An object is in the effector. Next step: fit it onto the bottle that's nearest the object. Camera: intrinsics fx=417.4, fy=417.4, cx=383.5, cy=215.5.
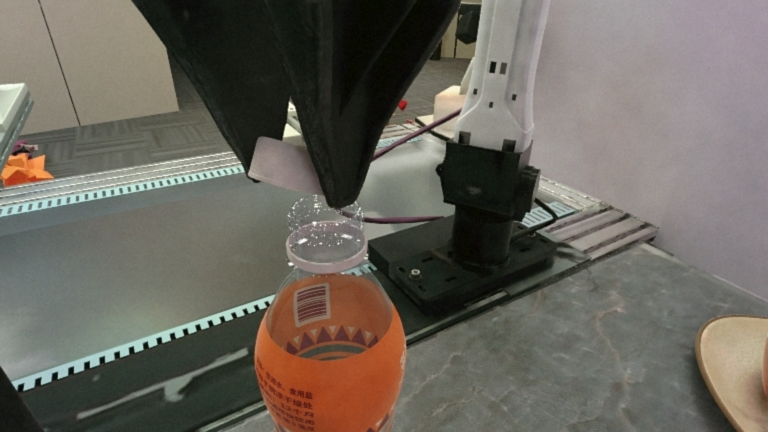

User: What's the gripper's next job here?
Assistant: Tilt the object's top 17° left and 20° toward the camera, pivoting on its bottom. Shift the object 11 mm right and 6 mm toward the camera. Then guide it straight on.
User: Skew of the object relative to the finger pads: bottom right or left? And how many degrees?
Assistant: 0°
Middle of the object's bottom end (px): (292, 185)
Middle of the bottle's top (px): (325, 208)
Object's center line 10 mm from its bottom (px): (298, 157)
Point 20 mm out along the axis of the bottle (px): (323, 155)
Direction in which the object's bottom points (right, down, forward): [-0.25, 0.96, 0.10]
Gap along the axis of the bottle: 7 mm
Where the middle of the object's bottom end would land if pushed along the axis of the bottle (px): (293, 203)
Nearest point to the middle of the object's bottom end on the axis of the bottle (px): (324, 190)
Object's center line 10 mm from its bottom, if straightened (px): (289, 158)
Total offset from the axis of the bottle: 12 mm
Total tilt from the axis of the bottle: 26°
